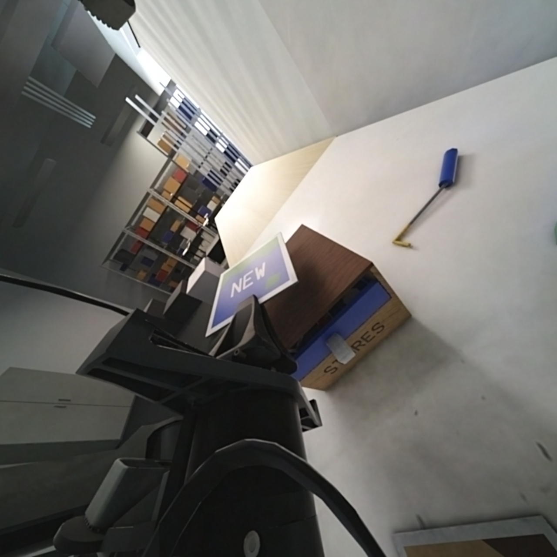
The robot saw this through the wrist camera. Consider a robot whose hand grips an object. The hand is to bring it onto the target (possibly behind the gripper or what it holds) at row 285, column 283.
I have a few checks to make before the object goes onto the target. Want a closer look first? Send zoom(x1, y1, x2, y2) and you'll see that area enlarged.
zoom(140, 160, 410, 430)
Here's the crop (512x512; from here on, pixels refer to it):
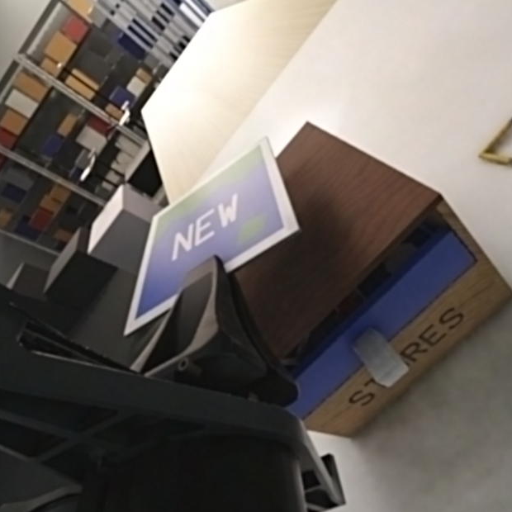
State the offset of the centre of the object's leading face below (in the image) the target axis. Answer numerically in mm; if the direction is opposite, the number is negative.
14.5
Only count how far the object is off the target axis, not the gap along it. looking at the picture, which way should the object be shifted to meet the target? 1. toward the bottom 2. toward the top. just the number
2
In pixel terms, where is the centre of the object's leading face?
[208, 223]
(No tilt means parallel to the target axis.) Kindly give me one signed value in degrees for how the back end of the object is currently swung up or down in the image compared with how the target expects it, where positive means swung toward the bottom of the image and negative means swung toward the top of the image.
-11°
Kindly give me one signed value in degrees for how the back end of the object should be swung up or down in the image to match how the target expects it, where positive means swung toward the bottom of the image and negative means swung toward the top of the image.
+11°
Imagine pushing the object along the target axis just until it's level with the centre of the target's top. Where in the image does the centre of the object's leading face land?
[256, 252]
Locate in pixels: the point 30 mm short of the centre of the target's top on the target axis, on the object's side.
[241, 218]
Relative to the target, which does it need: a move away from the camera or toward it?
toward
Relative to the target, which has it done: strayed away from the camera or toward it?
away
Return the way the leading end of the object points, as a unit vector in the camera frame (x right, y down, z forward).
[0.57, 0.62, 0.55]
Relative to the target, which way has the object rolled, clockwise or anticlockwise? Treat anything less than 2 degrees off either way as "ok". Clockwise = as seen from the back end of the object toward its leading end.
clockwise
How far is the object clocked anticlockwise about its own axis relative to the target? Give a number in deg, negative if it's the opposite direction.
-12
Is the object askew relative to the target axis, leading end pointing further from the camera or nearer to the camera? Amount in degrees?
further, 1 degree
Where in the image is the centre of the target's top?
[271, 238]
